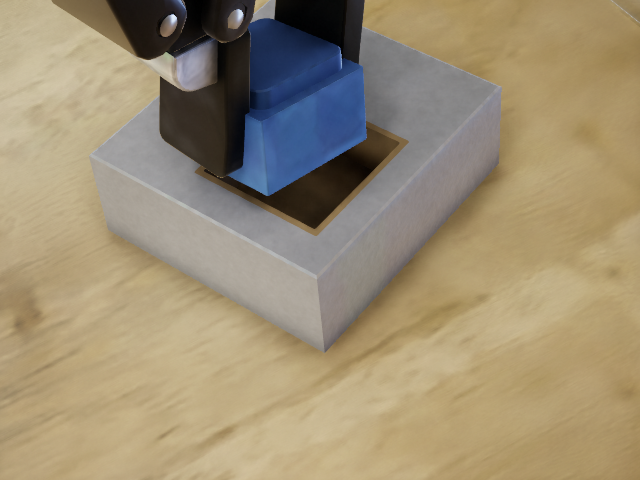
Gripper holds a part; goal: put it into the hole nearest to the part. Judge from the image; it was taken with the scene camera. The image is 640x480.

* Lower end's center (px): [270, 143]
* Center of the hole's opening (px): [302, 156]
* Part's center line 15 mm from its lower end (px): [265, 87]
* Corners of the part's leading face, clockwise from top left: [174, 148], [273, 96], [367, 138], [268, 197]
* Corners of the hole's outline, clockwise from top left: [203, 170], [290, 90], [400, 142], [314, 229]
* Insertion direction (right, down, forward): [0.07, 0.66, 0.74]
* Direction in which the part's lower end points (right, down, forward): [0.06, 0.82, 0.57]
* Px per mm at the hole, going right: 4.2
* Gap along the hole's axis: 7 mm
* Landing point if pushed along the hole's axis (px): [273, 164]
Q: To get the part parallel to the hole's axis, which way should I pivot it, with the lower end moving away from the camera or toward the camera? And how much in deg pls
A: 13° away
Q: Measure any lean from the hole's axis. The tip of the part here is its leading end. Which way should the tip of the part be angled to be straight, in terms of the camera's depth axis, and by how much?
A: Away from the camera, 13°
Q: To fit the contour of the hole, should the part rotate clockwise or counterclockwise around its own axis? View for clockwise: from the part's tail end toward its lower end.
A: Counterclockwise
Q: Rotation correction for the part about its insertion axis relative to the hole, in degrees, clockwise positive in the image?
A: -7
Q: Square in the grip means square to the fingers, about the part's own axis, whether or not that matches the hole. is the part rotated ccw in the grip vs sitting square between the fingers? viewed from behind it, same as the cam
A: no
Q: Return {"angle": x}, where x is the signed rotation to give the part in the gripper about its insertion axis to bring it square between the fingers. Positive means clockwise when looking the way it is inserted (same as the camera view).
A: {"angle": -2}
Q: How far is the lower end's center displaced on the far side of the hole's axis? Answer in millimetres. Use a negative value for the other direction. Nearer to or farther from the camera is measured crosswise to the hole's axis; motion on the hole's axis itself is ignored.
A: -1
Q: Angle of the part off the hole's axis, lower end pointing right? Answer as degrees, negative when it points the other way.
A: -2
